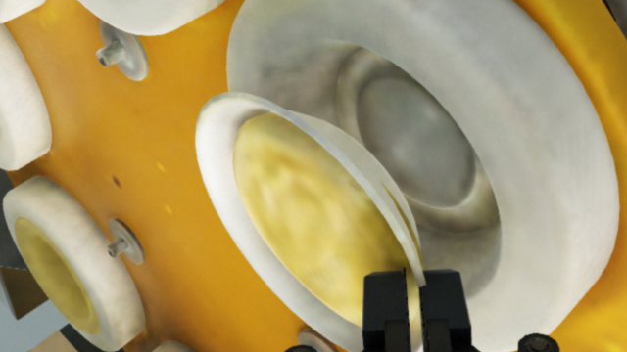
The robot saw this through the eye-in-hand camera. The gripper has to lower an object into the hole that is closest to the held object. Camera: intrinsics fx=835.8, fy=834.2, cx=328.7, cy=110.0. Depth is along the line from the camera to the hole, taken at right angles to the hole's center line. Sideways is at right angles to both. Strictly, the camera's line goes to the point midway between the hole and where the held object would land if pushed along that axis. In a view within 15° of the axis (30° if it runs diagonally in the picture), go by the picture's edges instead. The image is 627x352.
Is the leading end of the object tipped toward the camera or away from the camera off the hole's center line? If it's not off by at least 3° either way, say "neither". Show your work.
Leading end at [344, 199]
10 mm back along its center line: [315, 223]
If it were straight, that would be at [315, 221]
The difference has a component of 0.9 px away from the camera
At about 2.05 px/mm, that's 0.9 / 2.05 = 0.4 mm
Its tail end leans asin(0.4 / 10) = 2° that way, so its leading end points toward the camera
Answer: neither

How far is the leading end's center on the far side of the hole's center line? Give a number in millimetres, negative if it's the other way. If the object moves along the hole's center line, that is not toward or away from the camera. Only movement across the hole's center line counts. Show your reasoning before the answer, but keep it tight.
Leading end at [344, 199], hole at [374, 177]
Gap along the axis ≈ 4.4 mm
Pushed straight in, it lands at [356, 189]
Its miss has a component of 21.5 px away from the camera
Scale that way ≈ 2.28 px/mm
Offset = 21.5 / 2.28 = 9.4 mm
Answer: 9.4

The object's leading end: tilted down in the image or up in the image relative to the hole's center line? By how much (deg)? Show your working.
Leading end at [344, 199]
10 mm back along its center line: [315, 223]
If it were straight, that would be at [315, 221]
The difference has a component of 1.6 px down in the image
At about 4.3 px/mm, that's 1.6 / 4.3 = 0.4 mm
Its tail end leans asin(0.4 / 10) = 2° that way, so its leading end points up in the image
Answer: 2° up

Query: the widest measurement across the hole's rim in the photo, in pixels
305

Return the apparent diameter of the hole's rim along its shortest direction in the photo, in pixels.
168

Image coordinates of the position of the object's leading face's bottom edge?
[409, 279]

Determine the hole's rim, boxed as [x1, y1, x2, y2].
[271, 41, 500, 302]

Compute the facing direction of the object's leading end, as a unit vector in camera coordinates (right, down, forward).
[0.69, -0.51, 0.52]

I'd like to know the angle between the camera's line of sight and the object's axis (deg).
62
